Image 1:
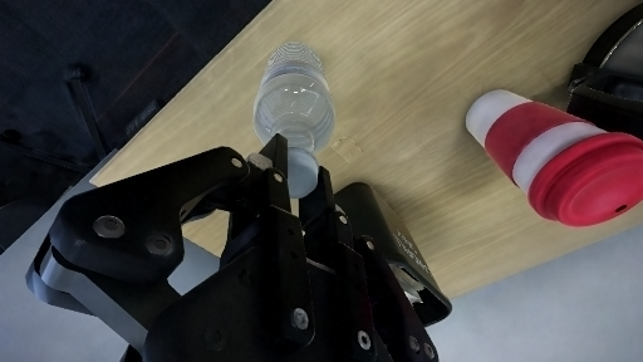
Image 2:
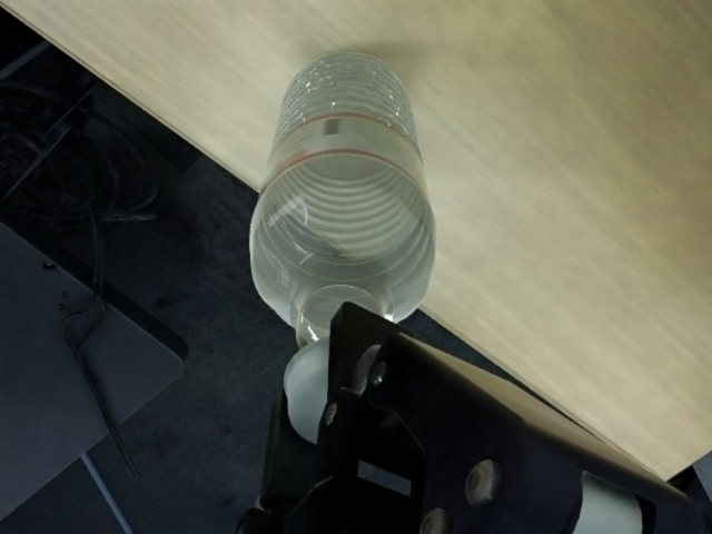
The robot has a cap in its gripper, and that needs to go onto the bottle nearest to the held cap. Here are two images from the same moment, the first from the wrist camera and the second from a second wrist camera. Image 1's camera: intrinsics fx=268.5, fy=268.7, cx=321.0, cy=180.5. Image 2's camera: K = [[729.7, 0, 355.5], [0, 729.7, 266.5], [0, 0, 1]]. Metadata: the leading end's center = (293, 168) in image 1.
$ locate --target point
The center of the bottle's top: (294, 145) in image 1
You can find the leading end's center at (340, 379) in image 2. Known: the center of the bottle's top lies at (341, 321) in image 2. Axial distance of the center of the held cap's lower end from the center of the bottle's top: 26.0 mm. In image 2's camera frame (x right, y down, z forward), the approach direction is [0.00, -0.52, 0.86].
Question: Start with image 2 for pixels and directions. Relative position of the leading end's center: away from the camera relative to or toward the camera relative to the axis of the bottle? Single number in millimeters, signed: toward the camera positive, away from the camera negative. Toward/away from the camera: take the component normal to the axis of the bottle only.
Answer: +0.1
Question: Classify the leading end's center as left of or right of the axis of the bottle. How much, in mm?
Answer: right, 0.3 mm
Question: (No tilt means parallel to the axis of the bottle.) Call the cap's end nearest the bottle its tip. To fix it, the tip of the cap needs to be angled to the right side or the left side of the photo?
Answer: It needs to be angled to the right side.
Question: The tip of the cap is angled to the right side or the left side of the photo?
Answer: It is angled to the left side.
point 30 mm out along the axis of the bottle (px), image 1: (293, 171)
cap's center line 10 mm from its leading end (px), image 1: (293, 179)
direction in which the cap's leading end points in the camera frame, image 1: [-0.03, -0.65, 0.76]
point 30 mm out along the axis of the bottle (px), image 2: (339, 389)
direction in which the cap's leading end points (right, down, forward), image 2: [-0.07, -0.54, 0.84]
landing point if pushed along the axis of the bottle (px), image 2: (342, 320)
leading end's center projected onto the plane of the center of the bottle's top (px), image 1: (294, 145)
